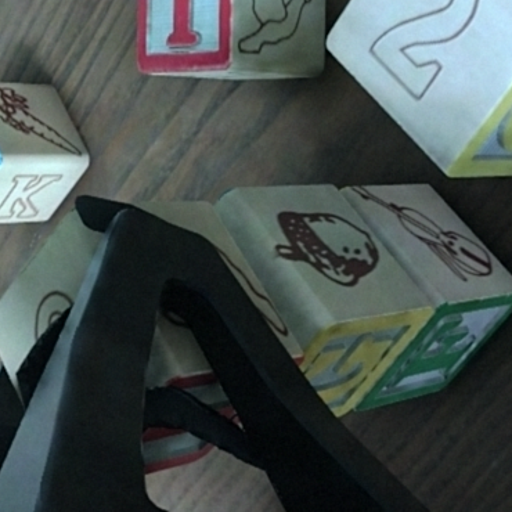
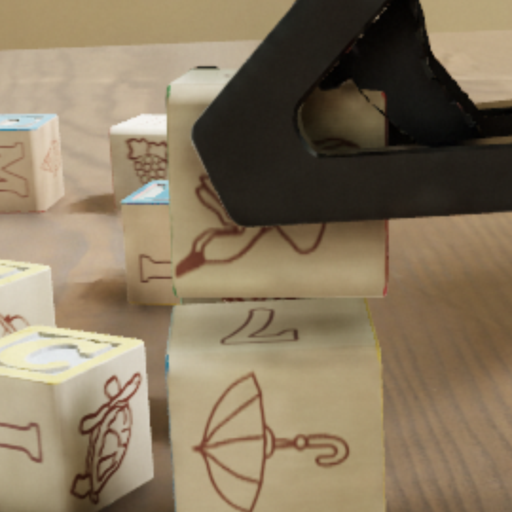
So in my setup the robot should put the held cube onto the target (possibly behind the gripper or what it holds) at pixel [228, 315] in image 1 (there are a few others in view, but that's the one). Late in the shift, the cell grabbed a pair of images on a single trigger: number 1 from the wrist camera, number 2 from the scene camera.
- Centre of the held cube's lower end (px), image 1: (208, 330)
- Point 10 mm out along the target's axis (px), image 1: (184, 321)
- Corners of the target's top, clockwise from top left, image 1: (222, 188), (326, 328), (233, 444), (145, 303)
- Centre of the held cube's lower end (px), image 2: (286, 279)
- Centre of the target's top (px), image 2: (271, 323)
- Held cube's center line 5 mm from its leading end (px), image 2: (286, 246)
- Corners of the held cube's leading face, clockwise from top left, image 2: (197, 261), (388, 260), (387, 300), (172, 300)
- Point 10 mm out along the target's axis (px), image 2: (268, 258)
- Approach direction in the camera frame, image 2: [0.02, 0.95, 0.30]
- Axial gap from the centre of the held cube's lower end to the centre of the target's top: 6.6 mm
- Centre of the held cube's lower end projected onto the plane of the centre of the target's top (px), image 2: (288, 322)
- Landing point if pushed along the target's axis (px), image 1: (237, 325)
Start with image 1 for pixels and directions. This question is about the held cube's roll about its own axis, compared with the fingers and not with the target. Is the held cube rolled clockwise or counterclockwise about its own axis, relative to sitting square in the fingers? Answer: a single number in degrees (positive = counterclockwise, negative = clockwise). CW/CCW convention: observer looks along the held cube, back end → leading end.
+1
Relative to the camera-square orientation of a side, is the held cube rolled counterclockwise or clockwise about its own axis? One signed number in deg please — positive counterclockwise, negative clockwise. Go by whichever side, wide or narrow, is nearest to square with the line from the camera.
+30
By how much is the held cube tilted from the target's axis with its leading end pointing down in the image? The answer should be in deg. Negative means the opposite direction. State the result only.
+1
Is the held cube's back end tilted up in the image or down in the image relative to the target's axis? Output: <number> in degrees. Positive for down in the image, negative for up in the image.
-1
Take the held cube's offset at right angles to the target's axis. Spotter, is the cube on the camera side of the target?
Yes
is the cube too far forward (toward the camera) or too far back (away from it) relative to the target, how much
too far forward, 1.7 mm
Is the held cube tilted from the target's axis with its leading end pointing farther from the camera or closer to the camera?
Farther
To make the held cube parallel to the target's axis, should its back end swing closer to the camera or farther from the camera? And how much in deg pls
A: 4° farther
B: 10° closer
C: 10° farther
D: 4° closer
A
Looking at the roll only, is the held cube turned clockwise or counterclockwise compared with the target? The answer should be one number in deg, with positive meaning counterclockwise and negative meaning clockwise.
-5
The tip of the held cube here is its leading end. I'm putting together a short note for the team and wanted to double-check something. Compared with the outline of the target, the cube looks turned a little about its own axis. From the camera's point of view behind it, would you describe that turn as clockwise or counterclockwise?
Clockwise
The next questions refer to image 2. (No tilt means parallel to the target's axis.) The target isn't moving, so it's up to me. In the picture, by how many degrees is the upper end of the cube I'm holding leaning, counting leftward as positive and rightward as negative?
-2°
